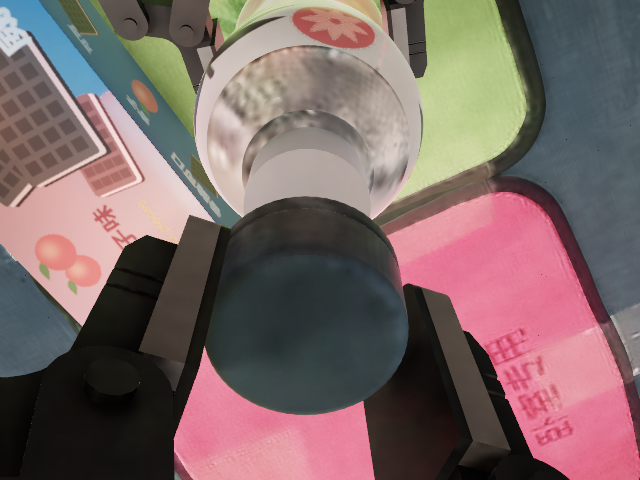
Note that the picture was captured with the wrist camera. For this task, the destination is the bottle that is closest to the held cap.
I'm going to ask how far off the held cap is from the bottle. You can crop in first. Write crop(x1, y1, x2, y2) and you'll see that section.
crop(120, 50, 440, 370)
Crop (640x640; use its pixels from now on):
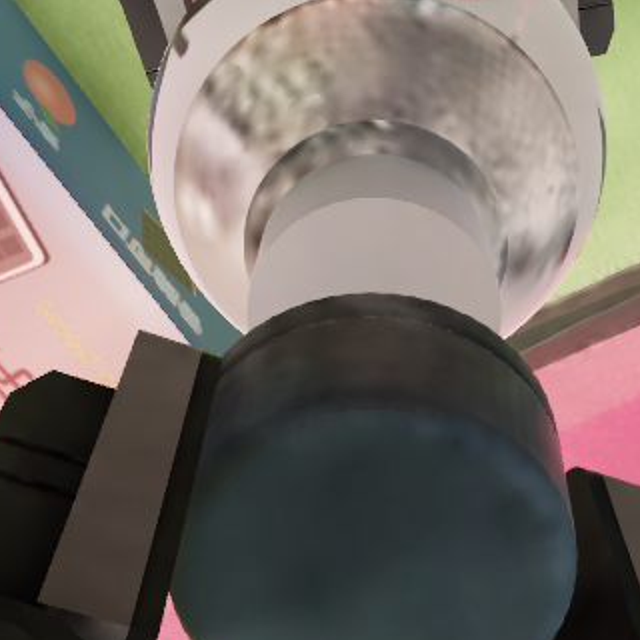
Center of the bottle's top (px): (374, 319)
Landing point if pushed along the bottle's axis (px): (373, 318)
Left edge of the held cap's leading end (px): (184, 456)
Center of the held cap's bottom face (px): (371, 457)
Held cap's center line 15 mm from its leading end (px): (372, 564)
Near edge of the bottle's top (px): (376, 196)
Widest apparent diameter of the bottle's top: 254 px
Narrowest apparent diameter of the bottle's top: 233 px

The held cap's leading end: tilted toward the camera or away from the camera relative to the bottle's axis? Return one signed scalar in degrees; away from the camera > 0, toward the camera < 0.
-3
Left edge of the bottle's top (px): (245, 317)
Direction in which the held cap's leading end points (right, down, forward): [-0.02, -0.48, 0.87]
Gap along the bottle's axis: 0.030 m

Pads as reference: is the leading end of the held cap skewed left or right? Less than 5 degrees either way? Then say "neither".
neither
